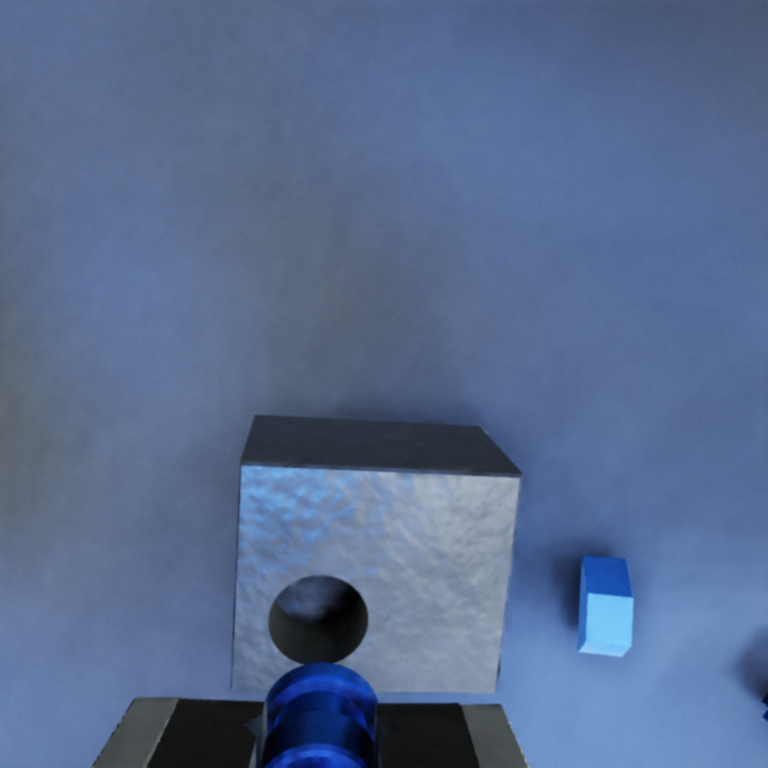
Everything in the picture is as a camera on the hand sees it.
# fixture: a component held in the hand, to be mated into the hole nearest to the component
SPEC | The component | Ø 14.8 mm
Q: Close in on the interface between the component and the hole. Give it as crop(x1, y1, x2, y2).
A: crop(140, 438, 470, 768)
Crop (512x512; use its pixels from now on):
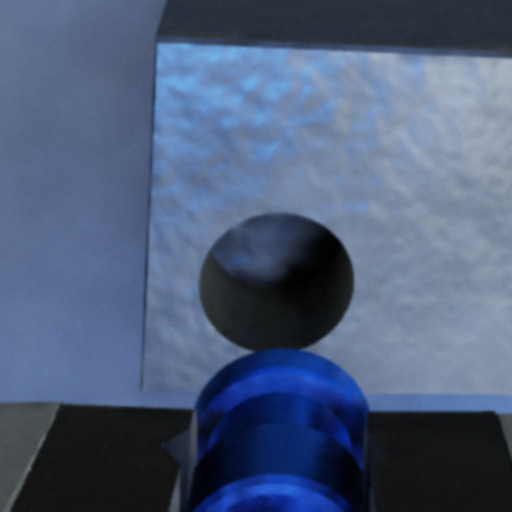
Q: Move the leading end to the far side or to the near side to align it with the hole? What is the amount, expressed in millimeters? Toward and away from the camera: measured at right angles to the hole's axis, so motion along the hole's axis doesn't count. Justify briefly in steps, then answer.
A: Leading end at [281, 426], hole at [277, 284]
Gap along the axis ≈ 25.6 mm
Pushed straight in, it lands at [278, 270]
Its miss has a component of 13.9 px to the near side
Scale that way ≈ 8.83 px/mm
Offset = 13.9 / 8.83 = 1.6 mm
Answer: Far side, 1.6 mm
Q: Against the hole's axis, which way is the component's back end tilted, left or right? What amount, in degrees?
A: Left, 3 degrees
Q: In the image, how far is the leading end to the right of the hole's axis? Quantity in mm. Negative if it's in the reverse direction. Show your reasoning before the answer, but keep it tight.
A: Leading end at [281, 426], hole at [277, 284]
Gap along the axis ≈ 25.6 mm
Pushed straight in, it lands at [278, 270]
Its miss has a component of 1.6 px right
Scale that way ≈ 9.65 px/mm
Offset = 1.6 / 9.65 = 0.2 mm
Answer: 0.2
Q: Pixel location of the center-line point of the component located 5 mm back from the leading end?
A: [279, 466]
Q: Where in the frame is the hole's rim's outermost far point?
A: [278, 354]
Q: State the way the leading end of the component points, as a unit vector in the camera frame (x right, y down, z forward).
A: [-0.04, -0.18, 0.98]
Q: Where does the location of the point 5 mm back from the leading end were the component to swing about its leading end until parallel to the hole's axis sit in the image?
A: [282, 466]
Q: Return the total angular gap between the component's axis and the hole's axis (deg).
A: 3 degrees
